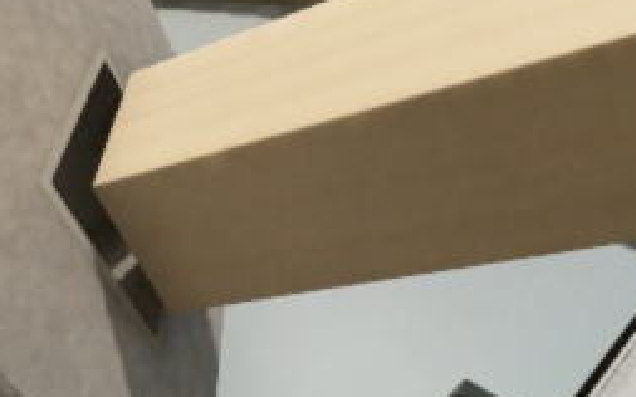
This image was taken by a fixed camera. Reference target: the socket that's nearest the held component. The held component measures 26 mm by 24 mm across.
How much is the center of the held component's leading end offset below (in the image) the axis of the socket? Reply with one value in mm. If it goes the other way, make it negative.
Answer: +0.4
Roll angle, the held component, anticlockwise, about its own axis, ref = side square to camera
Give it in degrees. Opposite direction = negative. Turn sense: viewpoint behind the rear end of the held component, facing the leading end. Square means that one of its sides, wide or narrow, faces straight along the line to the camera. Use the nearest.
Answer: +35
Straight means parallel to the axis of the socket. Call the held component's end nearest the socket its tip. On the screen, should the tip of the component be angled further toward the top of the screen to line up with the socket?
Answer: No
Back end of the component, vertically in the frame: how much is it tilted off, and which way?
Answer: 2°, down
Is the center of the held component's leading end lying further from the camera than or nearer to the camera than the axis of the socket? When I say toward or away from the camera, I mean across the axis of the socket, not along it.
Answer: Further
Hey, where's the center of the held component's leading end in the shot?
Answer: [149, 193]
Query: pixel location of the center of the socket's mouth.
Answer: [129, 195]
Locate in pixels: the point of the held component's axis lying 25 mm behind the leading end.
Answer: [332, 145]
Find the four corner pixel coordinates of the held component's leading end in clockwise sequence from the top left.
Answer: [129, 73], [190, 196], [169, 315], [89, 188]
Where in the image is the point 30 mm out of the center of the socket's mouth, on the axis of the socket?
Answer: [353, 127]
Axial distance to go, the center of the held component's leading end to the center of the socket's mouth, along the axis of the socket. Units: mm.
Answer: 2.1 mm
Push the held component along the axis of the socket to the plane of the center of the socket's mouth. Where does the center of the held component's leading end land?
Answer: [136, 197]
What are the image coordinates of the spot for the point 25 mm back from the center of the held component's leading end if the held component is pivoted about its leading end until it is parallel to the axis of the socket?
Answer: [330, 138]
